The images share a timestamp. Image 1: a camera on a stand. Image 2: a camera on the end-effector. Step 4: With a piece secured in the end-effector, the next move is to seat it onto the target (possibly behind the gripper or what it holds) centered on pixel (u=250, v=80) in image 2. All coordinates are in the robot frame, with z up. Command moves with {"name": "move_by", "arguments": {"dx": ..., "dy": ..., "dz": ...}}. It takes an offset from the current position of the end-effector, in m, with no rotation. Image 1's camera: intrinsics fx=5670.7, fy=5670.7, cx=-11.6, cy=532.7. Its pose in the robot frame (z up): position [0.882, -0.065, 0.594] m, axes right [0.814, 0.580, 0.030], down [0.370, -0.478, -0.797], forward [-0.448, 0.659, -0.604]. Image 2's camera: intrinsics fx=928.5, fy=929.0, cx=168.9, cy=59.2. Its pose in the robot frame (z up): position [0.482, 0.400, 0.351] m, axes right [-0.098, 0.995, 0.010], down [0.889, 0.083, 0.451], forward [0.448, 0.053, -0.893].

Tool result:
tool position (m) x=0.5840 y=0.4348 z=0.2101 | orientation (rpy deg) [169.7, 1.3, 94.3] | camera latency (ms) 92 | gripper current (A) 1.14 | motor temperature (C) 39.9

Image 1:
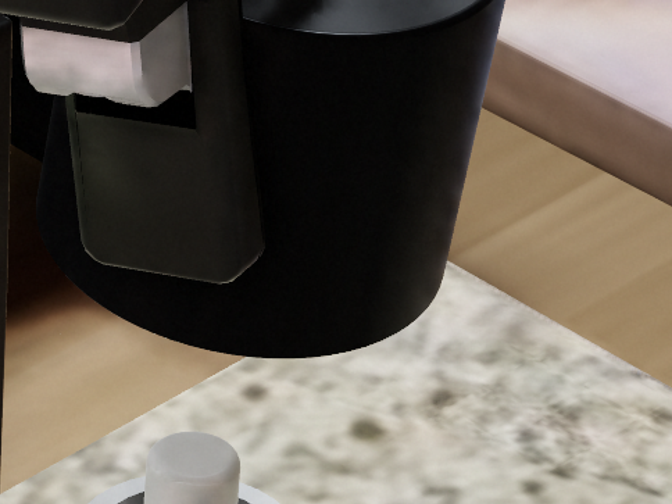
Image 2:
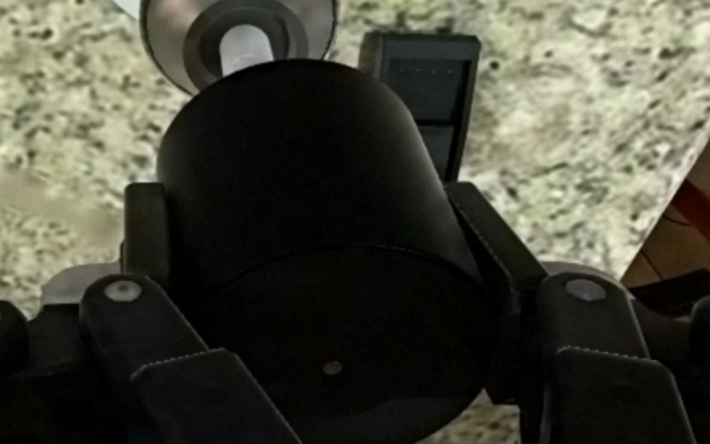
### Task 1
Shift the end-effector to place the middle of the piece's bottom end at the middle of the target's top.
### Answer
{"name": "move_by", "arguments": {"dx": -0.0019, "dy": -0.0046, "dz": -0.0321}}
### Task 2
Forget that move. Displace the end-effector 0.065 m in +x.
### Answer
{"name": "move_by", "arguments": {"dx": 0.0650, "dy": 0.0000, "dz": 0.0000}}
